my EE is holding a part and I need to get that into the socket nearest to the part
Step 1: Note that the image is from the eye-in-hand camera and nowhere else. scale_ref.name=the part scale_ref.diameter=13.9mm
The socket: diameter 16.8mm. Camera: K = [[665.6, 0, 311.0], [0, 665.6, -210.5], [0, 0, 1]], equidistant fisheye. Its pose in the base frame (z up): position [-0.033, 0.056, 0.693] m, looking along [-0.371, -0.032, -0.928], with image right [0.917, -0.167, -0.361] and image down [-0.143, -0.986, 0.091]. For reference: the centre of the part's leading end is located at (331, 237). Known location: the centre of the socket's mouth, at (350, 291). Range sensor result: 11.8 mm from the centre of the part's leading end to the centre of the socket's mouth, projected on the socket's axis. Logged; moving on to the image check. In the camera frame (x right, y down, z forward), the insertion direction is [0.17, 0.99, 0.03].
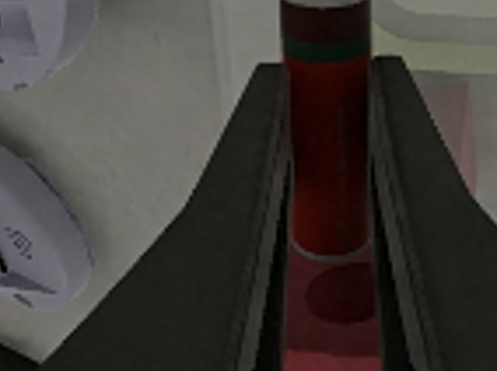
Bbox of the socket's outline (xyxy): [305, 262, 397, 323]
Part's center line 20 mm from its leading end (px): (329, 149)
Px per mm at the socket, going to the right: 5.6
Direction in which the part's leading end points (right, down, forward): [0.03, 1.00, 0.06]
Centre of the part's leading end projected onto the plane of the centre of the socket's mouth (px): (341, 281)
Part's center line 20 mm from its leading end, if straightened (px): (312, 149)

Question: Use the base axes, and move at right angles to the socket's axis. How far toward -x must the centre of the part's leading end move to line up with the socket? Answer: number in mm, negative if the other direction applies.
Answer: -3

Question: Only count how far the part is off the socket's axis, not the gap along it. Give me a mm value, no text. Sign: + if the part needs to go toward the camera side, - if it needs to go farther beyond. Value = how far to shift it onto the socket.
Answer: 3

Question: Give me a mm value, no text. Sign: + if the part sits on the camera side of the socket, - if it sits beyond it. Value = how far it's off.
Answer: -3

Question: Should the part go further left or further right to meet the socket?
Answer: right

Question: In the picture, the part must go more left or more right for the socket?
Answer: More right

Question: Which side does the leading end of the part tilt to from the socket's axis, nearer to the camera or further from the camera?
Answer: Further

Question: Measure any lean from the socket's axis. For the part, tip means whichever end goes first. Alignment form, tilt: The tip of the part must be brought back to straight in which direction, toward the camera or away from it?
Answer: The tip must be brought back 2° toward the camera.

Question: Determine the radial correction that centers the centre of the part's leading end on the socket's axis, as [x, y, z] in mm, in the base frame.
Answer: [2.7, 0.0, 2.5]

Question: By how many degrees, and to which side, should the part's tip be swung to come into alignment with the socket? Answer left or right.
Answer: 8 degrees, right

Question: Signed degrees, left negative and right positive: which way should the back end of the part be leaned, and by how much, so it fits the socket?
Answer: -8°
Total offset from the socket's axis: 4 mm
